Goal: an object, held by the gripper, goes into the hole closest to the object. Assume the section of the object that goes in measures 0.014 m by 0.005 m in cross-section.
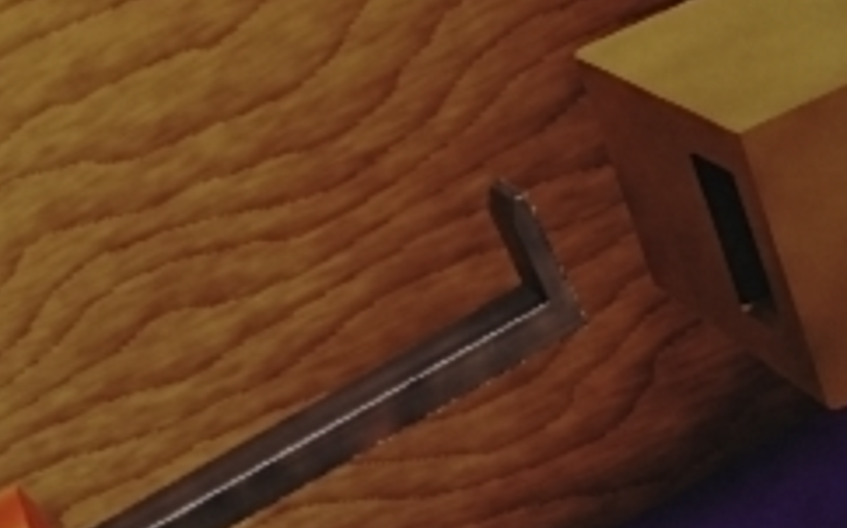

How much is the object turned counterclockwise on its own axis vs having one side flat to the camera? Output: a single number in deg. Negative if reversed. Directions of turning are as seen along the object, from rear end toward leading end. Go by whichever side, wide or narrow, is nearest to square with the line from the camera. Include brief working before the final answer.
Across its leading end, its midline runs from (516, 182) to (576, 314)
Square to the camera, that would run from (502, 180) to (593, 321)
So it's rolled about 30° clockwise
Answer: -30
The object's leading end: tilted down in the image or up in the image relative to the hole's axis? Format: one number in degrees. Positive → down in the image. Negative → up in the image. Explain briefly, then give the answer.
Leading end at (546, 249)
30 mm back along its center line: (246, 420)
If it were straight, that would be at (231, 390)
The difference has a component of 33.1 px down in the image
At about 12.02 px/mm, that's 33.1 / 12.02 = 2.8 mm
Its rear end leans asin(2.8 / 30) = 5° that way, so its leading end points up in the image
Answer: -5
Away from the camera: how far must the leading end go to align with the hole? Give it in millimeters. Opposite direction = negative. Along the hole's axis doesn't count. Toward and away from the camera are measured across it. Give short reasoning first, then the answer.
Leading end at (546, 249), hole at (737, 244)
Gap along the axis ≈ 12.6 mm
Pushed straight in, it lands at (678, 190)
Its miss has a component of 25.3 px away from the camera
Scale that way ≈ 4.19 px/mm
Offset = 25.3 / 4.19 = 6.0 mm
Answer: -6.0
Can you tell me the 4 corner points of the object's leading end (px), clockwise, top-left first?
(503, 174), (529, 191), (591, 325), (562, 304)
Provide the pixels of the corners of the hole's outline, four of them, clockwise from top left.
(689, 151), (731, 173), (786, 339), (742, 309)
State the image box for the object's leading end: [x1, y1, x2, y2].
[503, 174, 591, 325]
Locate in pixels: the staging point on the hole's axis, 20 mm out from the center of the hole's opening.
(516, 343)
